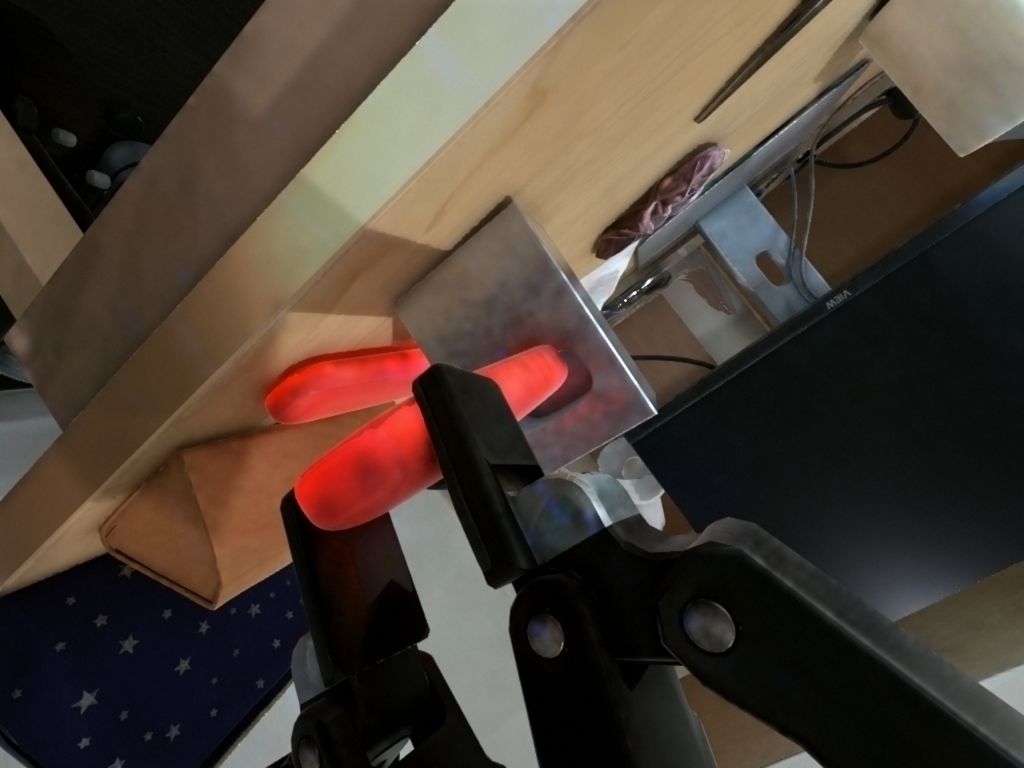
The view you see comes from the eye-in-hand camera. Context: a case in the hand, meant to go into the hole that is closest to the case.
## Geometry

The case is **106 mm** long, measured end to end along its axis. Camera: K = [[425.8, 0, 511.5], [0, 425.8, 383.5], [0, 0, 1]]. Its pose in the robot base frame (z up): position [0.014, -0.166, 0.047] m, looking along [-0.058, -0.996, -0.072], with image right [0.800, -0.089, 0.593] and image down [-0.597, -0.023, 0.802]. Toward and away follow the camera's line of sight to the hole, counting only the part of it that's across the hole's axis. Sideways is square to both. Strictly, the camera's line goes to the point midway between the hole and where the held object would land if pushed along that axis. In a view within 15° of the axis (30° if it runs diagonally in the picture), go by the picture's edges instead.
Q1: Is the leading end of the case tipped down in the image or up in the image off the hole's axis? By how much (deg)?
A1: Up, 1°
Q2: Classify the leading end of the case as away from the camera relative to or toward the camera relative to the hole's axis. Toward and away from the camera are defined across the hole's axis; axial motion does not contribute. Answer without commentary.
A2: Away
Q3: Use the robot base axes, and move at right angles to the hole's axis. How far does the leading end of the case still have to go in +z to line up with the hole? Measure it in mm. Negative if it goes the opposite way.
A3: 7.7
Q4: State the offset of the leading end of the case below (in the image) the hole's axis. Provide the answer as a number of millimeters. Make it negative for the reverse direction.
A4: -7.4
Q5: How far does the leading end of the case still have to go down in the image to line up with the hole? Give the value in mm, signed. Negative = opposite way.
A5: 7.4
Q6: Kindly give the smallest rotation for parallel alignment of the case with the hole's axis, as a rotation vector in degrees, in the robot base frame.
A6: [-1, 0, 0]
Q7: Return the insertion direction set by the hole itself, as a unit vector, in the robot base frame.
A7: [0.27, -0.96, 0.00]
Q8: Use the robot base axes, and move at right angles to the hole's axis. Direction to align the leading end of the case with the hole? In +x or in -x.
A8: +x
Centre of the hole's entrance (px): (538, 395)
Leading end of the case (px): (518, 386)
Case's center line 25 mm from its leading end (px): (499, 397)
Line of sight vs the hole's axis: 17°
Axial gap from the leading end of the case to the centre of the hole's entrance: 6.2 mm
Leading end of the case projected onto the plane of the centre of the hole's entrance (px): (522, 383)
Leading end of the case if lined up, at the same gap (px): (534, 398)
